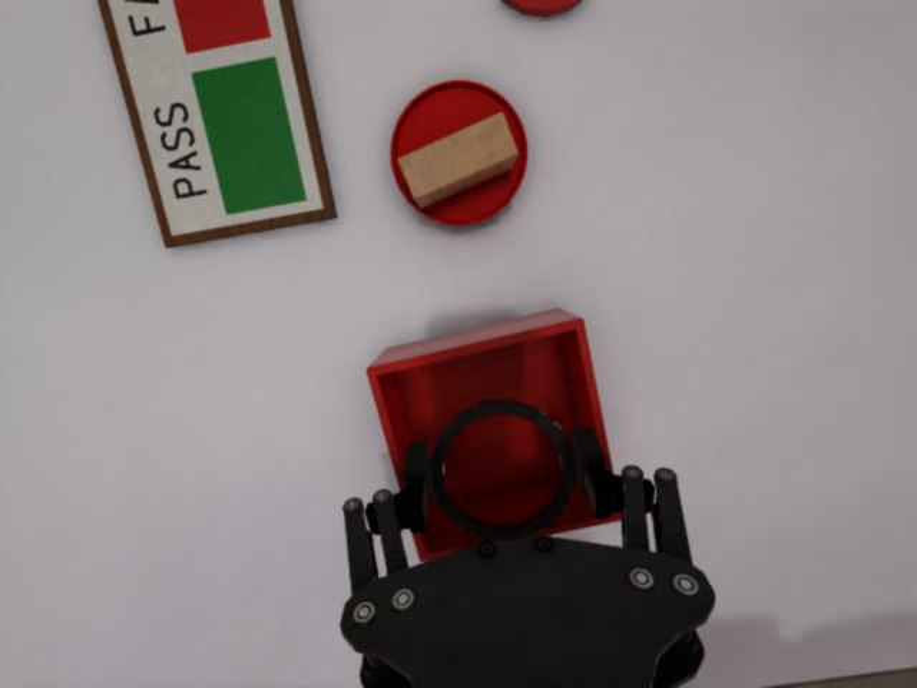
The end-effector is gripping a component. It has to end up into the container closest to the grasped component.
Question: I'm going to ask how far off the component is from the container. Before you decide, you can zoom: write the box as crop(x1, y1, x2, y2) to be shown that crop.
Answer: crop(340, 270, 750, 680)
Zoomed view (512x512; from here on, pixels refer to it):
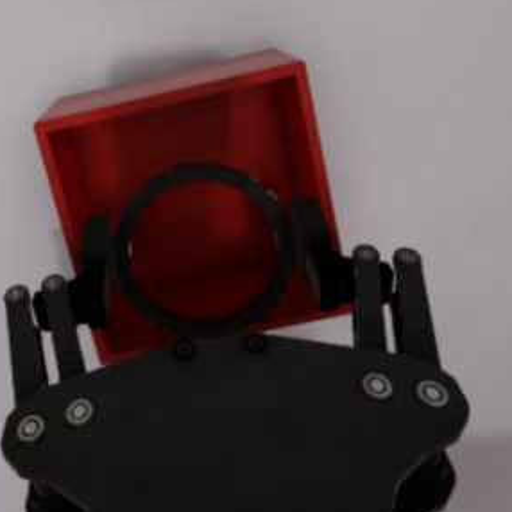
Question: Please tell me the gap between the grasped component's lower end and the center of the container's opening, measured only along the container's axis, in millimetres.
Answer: 10.7 mm
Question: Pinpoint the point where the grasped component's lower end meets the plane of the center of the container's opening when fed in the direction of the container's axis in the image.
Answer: (200, 233)
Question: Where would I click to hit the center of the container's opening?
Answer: (197, 221)
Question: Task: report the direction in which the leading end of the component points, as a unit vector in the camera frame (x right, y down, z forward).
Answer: [0.04, -0.10, 0.99]
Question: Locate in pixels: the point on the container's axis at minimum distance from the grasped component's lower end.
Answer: (199, 235)
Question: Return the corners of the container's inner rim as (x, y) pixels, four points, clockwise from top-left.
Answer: (44, 131), (296, 73), (342, 307), (107, 356)
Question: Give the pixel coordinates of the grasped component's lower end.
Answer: (202, 247)
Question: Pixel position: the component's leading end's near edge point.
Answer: (188, 161)
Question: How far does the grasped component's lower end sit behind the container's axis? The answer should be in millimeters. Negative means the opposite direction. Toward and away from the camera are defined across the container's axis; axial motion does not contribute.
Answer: 4.4
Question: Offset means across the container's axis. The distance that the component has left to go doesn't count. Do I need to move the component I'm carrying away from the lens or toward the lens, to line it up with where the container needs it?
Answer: I need to move it toward the lens.
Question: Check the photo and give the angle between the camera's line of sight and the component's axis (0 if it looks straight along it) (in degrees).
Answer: 21 degrees
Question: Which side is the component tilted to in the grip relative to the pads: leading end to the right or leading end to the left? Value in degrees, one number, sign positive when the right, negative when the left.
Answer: 0
